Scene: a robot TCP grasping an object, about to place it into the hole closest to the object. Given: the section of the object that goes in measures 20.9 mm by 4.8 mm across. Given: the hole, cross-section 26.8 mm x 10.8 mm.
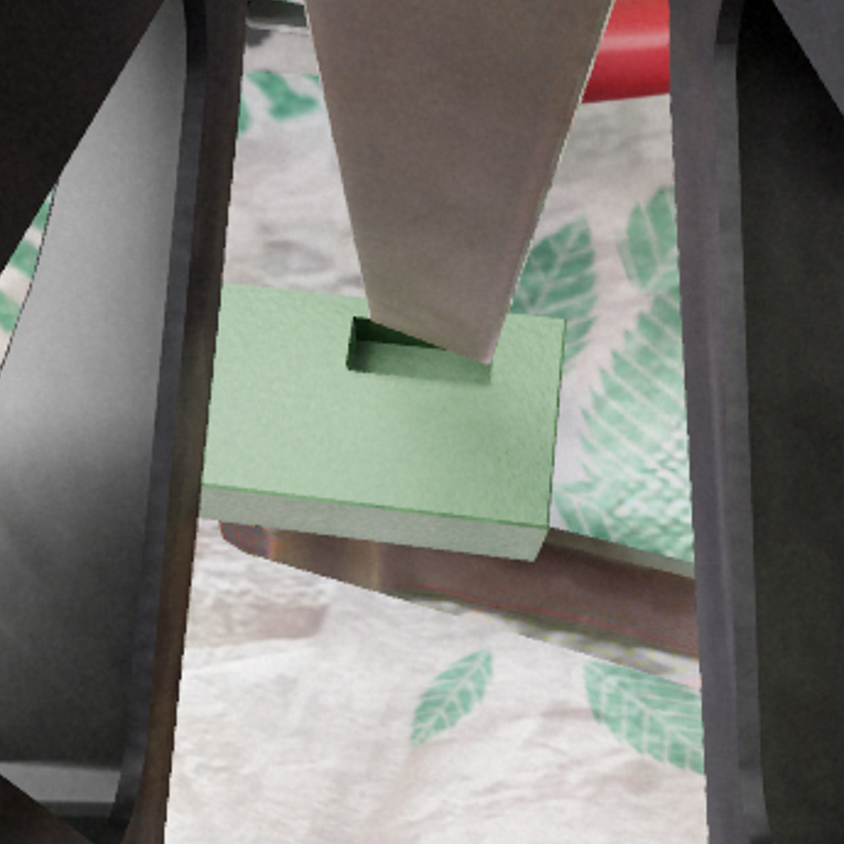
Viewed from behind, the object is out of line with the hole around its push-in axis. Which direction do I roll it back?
Counterclockwise
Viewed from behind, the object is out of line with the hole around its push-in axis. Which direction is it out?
Clockwise
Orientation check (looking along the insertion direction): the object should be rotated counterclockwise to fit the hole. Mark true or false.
True
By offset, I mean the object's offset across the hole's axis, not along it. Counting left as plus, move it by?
2.3 mm
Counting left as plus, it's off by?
-2.3 mm
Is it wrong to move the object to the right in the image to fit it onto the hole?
Yes
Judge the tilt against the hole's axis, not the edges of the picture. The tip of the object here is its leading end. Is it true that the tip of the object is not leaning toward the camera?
Yes
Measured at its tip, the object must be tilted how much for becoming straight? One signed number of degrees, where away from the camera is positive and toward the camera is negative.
-7°
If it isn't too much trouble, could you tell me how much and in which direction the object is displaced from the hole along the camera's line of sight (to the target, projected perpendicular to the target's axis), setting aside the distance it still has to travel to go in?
7.1 mm toward the camera
